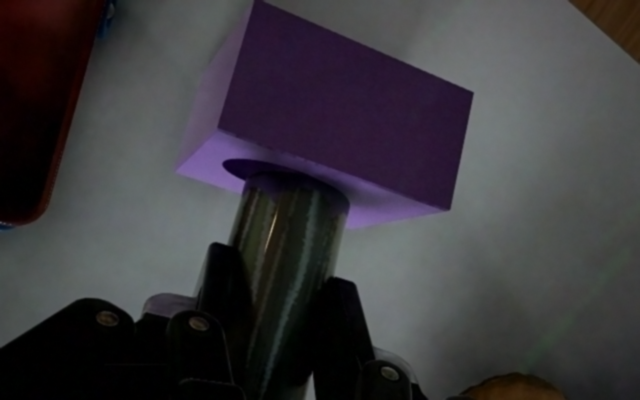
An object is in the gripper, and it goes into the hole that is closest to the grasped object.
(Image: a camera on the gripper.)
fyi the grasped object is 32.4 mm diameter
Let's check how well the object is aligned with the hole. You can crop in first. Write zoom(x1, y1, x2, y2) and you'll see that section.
zoom(90, 50, 440, 400)
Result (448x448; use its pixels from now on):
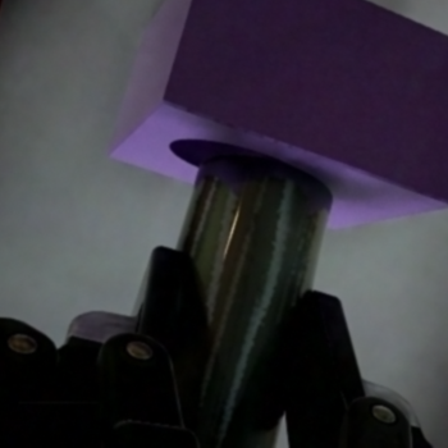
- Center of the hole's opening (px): [239, 165]
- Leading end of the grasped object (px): [266, 183]
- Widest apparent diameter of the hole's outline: 144 px
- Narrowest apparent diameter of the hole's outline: 34 px
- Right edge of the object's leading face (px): [332, 200]
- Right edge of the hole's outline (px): [308, 183]
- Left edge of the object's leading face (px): [199, 165]
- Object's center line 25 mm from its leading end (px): [240, 283]
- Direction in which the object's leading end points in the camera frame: [0.23, -0.91, 0.34]
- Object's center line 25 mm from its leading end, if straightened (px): [239, 286]
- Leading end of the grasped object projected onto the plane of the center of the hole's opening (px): [269, 172]

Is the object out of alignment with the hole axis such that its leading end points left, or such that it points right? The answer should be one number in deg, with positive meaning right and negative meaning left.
0

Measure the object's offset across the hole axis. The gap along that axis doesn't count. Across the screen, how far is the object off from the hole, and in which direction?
7.3 mm to the right

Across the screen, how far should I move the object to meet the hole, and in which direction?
7.3 mm to the left

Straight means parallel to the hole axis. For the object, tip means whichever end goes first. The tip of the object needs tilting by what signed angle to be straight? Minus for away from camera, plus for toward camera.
+7°

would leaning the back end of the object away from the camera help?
yes
